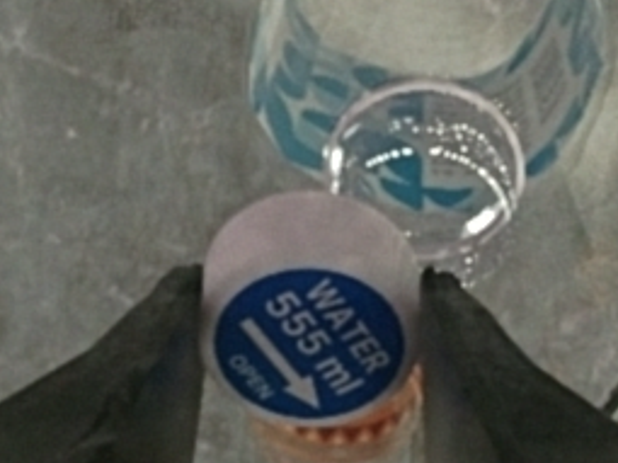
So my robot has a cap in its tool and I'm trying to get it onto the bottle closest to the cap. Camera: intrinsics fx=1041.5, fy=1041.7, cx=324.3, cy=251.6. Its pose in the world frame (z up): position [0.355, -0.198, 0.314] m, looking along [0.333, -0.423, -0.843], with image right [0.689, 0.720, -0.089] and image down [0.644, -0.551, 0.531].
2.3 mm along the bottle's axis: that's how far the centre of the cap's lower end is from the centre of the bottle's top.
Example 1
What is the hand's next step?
Swing the cap's rear end 5 degrees left, pivoting on its leading end. Shift the cap 14.5 mm right and 10.1 mm to the near side. Then slide it straight on.

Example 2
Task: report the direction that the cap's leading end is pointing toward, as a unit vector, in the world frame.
[-0.07, -0.05, -1.00]

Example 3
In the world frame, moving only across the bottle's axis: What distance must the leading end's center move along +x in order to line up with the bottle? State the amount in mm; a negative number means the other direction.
+3.9

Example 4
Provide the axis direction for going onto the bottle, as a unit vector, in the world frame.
[0.00, 0.00, -1.00]

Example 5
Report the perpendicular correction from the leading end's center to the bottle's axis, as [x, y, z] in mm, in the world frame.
[3.9, 17.3, 0.0]

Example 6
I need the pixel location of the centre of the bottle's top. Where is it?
(422, 223)

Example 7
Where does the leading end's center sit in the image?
(311, 282)

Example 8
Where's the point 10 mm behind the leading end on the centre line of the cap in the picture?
(310, 325)

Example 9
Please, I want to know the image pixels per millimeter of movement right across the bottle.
7.3

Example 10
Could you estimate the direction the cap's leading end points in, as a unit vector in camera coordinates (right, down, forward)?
[0.01, -0.54, 0.84]

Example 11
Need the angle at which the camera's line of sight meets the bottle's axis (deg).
31 degrees

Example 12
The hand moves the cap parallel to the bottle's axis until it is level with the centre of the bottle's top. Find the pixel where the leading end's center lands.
(312, 273)
